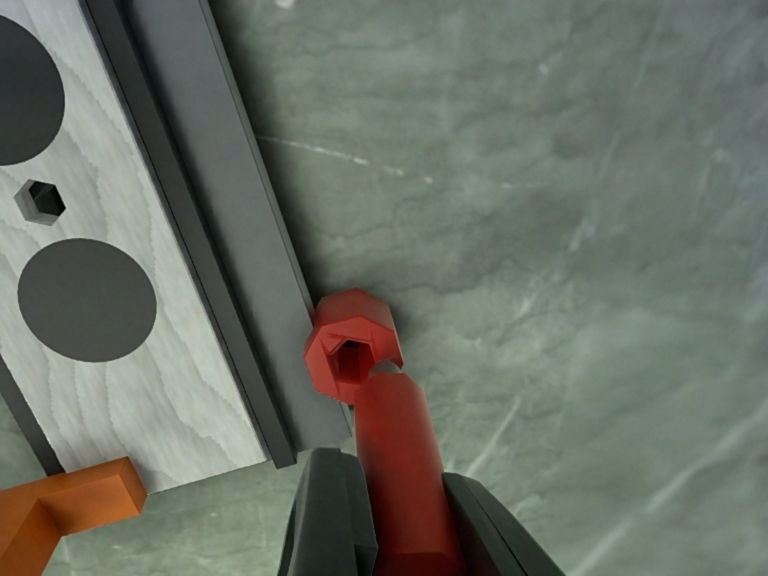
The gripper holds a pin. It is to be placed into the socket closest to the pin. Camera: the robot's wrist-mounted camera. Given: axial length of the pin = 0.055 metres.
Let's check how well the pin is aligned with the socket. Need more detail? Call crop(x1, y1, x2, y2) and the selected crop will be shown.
crop(290, 280, 480, 470)
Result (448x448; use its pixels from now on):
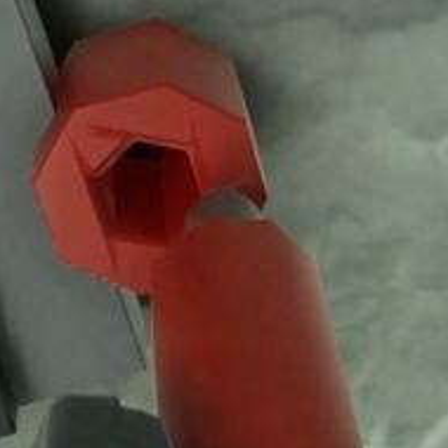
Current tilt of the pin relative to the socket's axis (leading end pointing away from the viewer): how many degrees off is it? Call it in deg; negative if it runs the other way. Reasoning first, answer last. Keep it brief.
Leading end at (220, 207)
20 mm back along its center line: (240, 343)
If it were straight, that would be at (244, 340)
The difference has a component of 2.1 px away from the viewer
At about 12.52 px/mm, that's 2.1 / 12.52 = 0.2 mm
Its rear end leans asin(0.2 / 20) = 1° that way, so its leading end points toward the viewer
Answer: -1
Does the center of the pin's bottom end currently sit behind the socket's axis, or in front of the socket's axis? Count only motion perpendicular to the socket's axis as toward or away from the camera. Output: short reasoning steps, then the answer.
Leading end at (220, 207), socket at (151, 192)
Gap along the axis ≈ 2.0 mm
Pushed straight in, it lands at (218, 195)
Its miss has a component of 12.4 px away from the viewer
Scale that way ≈ 11.0 px/mm
Offset = 12.4 / 11.0 = 1.1 mm
Answer: Behind
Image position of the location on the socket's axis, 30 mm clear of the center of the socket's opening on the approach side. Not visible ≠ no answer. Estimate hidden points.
(171, 405)
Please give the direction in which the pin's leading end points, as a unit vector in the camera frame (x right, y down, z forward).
[-0.07, -0.36, 0.93]
